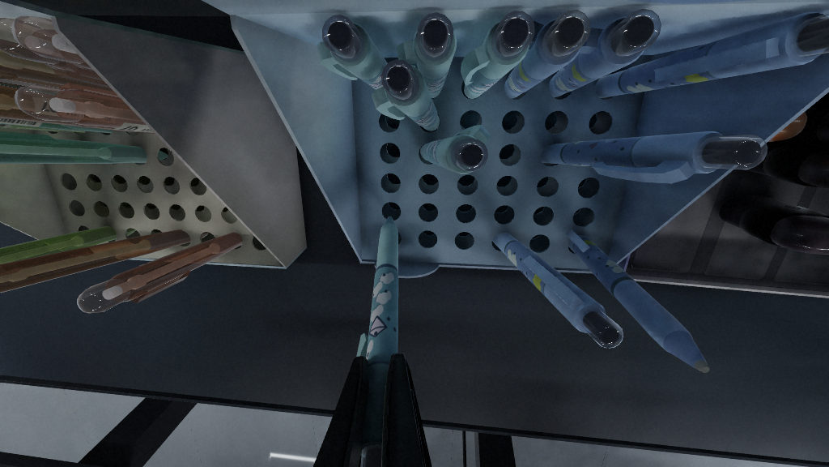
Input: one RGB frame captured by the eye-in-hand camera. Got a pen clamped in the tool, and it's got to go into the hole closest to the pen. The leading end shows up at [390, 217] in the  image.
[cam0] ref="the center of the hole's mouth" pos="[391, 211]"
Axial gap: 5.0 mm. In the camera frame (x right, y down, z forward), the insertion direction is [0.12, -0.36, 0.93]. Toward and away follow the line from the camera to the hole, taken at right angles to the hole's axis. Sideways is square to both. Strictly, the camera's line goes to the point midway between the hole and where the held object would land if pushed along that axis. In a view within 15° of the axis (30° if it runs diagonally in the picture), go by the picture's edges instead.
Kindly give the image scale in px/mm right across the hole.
1.7
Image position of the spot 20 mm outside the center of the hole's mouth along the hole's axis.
[384, 222]
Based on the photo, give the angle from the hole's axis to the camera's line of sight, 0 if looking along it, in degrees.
21 degrees
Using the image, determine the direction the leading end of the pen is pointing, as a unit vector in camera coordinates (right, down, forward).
[-0.03, -0.55, 0.84]
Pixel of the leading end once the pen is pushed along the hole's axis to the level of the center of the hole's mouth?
[391, 215]
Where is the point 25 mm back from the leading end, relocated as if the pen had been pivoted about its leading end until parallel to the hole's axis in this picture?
[381, 232]
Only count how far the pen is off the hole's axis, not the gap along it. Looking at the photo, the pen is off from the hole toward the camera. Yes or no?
No
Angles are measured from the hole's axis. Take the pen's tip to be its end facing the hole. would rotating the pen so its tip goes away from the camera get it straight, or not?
yes
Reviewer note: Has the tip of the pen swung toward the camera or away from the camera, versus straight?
The tip has swung 7° toward the camera.
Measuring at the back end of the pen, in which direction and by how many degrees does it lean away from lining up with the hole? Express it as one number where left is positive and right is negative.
-13°
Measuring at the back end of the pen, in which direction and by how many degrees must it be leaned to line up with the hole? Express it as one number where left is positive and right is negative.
+13°
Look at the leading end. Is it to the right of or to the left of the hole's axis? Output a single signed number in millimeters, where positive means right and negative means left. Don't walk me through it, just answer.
1.2
